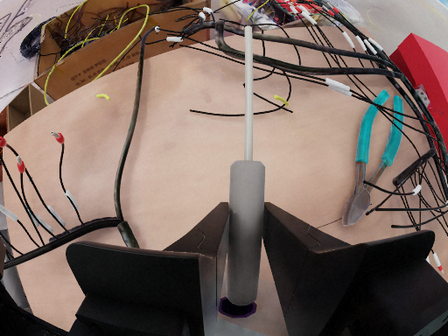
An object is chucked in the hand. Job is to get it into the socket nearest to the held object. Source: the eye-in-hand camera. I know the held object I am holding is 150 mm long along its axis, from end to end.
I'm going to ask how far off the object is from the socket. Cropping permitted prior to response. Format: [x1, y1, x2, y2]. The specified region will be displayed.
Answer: [140, 160, 300, 320]
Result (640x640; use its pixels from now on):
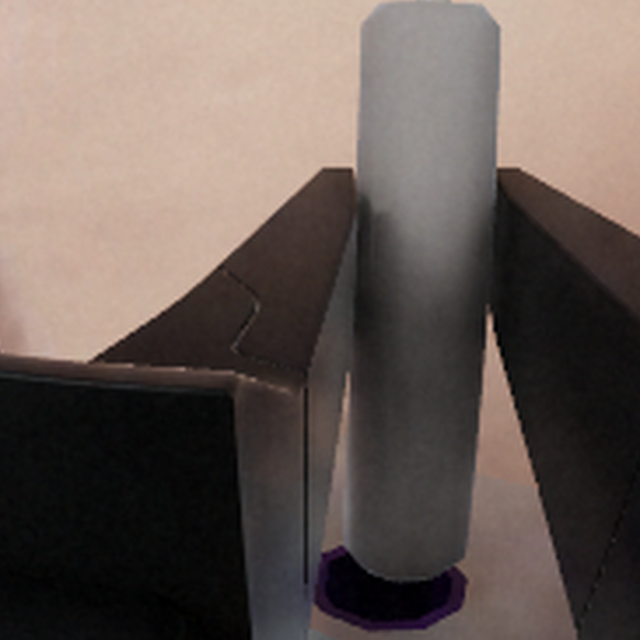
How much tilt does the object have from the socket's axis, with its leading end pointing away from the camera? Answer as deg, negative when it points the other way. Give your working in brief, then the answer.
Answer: If it were straight, the object would be seen about 55° from end-on
It's seen about 56° from end-on
Its back end leans 56 - 55 = 1° away from the camera, so its leading end points toward the camera
Final answer: -1
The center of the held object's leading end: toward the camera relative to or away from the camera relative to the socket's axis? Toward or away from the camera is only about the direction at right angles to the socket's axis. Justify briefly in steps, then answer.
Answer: Leading end at (405, 556), socket at (386, 582)
Gap along the axis ≈ 3.2 mm
Pushed straight in, it lands at (403, 574)
Its miss has a component of 9.2 px away from the camera
Scale that way ≈ 4.13 px/mm
Offset = 9.2 / 4.13 = 2.2 mm
Final answer: away
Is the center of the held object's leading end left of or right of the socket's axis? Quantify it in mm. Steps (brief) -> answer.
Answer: Leading end at (405, 556), socket at (386, 582)
Gap along the axis ≈ 3.2 mm
Pushed straight in, it lands at (403, 574)
Its miss has a component of 15.9 px right
Scale that way ≈ 7.45 px/mm
Offset = 15.9 / 7.45 = 2.1 mm
Final answer: right, 2.1 mm
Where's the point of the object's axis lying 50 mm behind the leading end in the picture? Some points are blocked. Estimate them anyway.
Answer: (426, 200)
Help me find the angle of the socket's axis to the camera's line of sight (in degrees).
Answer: 53°
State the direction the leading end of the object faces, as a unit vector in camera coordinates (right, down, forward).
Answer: [-0.03, 1.00, -0.02]
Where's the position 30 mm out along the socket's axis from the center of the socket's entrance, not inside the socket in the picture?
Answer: (404, 388)
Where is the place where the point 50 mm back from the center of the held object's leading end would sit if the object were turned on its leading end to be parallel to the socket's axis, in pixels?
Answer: (437, 202)
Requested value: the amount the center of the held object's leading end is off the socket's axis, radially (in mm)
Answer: 3.1 mm
